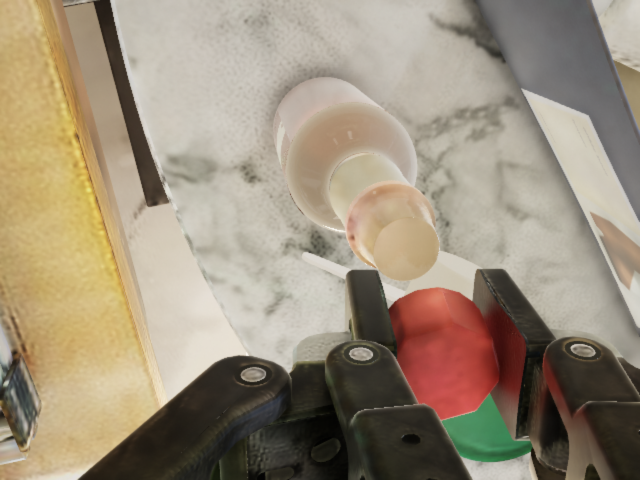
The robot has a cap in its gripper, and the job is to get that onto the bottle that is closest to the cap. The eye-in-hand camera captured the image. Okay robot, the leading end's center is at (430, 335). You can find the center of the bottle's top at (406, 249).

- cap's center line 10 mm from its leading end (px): (438, 362)
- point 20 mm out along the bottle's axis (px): (426, 278)
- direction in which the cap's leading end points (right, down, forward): [-0.04, -0.45, 0.89]
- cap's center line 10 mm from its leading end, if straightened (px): (442, 356)
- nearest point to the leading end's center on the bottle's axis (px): (443, 304)
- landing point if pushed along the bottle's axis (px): (395, 275)

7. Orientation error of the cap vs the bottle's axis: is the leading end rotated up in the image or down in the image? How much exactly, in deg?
7.5° up

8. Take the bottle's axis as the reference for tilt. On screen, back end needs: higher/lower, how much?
Higher, 7.5°

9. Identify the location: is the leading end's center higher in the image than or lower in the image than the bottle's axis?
lower

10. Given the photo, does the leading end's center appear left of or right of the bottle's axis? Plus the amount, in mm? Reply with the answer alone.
3 mm left

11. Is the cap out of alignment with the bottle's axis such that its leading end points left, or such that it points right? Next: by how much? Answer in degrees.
4.8° right

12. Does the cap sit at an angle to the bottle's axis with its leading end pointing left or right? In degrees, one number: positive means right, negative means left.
+4.8
